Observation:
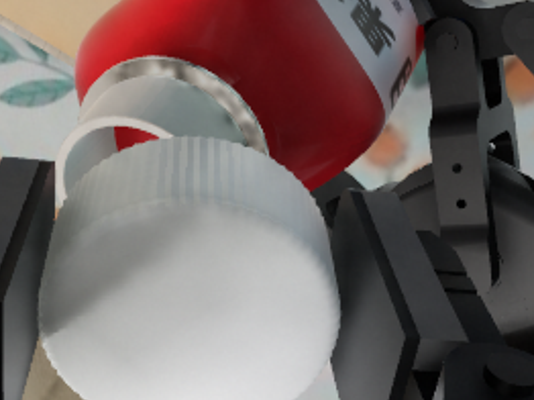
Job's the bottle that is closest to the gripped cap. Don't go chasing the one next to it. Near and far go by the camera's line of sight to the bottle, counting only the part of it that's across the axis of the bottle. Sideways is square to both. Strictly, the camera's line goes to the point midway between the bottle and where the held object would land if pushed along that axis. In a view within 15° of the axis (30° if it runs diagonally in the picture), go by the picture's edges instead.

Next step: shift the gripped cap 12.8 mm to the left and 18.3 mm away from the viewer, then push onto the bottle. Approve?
Not yet. Swing the gripped cap's rear end 17° to the left and 11° away from the viewer, pivoting on its leading end. Then make that move, and push it straight on.
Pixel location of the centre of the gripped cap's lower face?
(189, 257)
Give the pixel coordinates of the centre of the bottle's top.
(134, 199)
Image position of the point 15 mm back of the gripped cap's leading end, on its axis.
(188, 323)
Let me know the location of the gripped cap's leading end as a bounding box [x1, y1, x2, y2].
[51, 134, 328, 359]
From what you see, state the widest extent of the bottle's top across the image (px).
183 px
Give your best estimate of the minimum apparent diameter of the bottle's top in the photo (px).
138 px
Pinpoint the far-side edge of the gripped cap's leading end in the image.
(129, 347)
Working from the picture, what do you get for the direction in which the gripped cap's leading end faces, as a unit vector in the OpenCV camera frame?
[0.01, -0.57, 0.82]
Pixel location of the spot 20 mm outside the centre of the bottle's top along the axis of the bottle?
(84, 261)
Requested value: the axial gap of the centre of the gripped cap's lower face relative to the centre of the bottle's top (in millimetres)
24.1 mm
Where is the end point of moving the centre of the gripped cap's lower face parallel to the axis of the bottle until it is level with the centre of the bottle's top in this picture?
(241, 176)
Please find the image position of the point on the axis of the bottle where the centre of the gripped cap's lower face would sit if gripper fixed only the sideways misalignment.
(72, 276)
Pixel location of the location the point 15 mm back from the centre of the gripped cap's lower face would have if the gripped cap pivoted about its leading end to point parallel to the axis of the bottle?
(149, 320)
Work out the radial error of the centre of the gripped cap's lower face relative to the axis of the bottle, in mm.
22.4 mm
